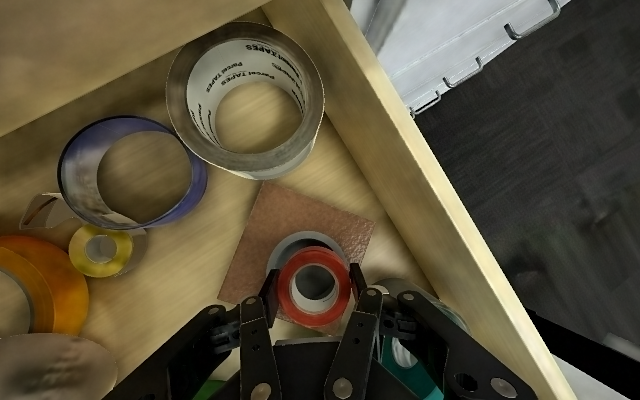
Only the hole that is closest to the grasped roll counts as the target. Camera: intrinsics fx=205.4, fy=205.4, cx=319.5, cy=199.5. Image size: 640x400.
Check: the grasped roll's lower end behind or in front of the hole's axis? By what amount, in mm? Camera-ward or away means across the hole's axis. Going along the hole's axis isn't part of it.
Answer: behind, 6.1 mm

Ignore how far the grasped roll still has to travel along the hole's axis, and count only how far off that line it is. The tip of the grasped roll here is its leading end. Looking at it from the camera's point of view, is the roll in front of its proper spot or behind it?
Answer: behind

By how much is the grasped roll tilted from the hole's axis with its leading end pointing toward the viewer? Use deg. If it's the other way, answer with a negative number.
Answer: -3

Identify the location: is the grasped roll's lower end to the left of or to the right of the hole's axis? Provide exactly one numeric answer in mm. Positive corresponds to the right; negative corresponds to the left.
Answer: +4.7

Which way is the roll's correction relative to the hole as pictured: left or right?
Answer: Left

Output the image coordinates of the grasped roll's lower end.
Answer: (315, 279)

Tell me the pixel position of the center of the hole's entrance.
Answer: (307, 271)

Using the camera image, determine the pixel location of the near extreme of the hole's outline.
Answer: (300, 239)

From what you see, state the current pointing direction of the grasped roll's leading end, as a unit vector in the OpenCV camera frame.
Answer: [0.02, 0.05, 1.00]

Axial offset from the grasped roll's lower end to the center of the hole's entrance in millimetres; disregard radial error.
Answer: Unclear from this far: about 0 to 8 mm. A closer look would settle it.

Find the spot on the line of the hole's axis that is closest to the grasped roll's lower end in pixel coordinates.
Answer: (307, 273)

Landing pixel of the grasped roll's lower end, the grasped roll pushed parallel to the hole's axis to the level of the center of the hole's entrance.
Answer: (314, 277)
